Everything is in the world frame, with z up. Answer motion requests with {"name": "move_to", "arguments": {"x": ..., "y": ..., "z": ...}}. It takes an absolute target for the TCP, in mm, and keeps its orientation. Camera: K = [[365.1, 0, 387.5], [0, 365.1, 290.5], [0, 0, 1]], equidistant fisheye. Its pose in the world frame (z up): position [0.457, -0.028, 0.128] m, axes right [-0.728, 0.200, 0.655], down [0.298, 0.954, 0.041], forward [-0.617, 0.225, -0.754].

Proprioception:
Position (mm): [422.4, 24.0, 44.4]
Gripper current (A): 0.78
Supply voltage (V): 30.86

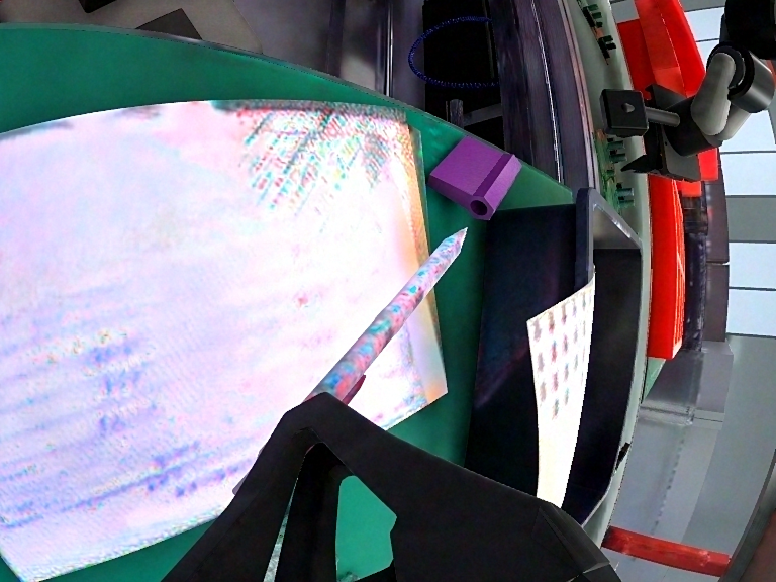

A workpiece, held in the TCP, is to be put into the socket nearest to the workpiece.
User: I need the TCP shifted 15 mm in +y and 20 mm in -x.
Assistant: {"name": "move_to", "arguments": {"x": 402.4, "y": 39.0, "z": 44.4}}
